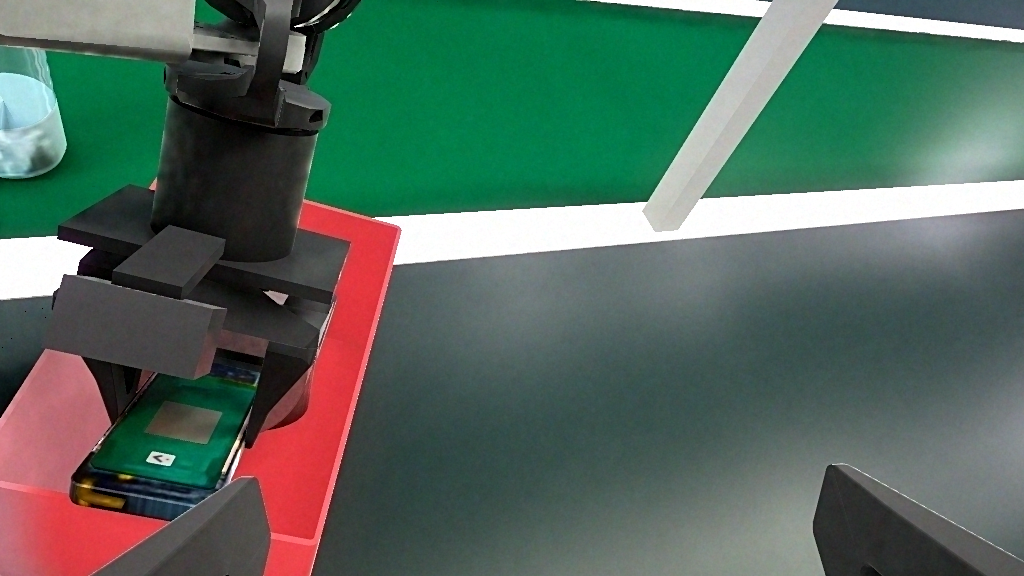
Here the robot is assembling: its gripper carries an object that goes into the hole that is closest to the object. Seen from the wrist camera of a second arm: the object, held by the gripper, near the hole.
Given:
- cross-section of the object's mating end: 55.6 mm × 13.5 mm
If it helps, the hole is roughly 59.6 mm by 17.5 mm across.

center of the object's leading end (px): [220, 372]
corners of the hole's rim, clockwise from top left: [165, 336], [277, 360], [271, 389], [160, 365]
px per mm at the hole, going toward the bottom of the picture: 1.7
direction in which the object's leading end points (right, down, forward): [-0.10, -0.37, 0.92]
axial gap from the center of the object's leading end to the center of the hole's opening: 6.0 mm
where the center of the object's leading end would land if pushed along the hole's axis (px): [223, 367]

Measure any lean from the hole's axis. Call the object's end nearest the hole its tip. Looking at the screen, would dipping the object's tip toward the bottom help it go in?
Yes

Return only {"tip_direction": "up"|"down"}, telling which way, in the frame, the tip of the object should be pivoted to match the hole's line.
{"tip_direction": "down"}

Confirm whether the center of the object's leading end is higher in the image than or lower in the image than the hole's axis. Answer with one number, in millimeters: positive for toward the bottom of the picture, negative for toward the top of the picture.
3.0

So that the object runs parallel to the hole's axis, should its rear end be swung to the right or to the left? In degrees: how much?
1° right

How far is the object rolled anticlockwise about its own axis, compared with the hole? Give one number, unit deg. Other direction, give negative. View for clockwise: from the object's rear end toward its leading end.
-1
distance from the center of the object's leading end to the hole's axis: 3.4 mm
